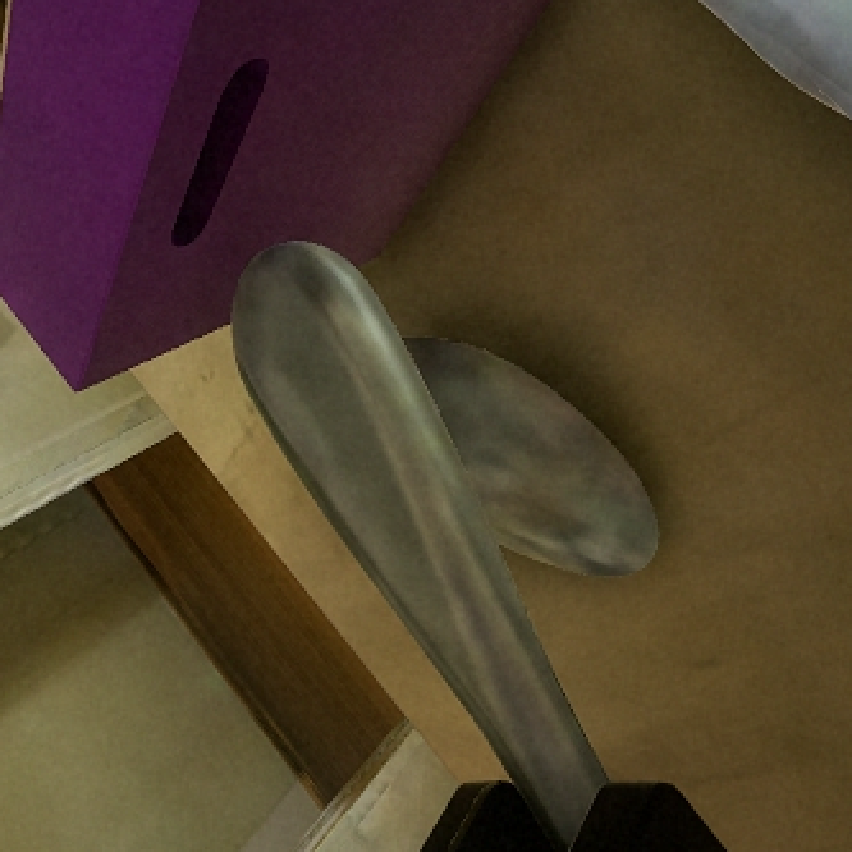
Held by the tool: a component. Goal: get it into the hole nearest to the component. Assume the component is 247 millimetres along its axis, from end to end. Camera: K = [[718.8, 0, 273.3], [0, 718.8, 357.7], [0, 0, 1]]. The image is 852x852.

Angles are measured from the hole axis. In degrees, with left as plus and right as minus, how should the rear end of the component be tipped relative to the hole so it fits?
-12°
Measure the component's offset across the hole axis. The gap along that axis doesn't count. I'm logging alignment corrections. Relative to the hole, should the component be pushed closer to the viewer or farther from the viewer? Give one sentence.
It should be pushed closer to the viewer.
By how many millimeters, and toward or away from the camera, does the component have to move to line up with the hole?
9 mm toward the camera.
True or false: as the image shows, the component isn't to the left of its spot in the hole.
False
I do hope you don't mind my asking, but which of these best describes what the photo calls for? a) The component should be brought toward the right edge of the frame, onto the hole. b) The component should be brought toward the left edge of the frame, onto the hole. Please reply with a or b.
a
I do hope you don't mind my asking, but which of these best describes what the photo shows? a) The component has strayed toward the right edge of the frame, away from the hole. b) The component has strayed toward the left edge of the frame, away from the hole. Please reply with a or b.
b
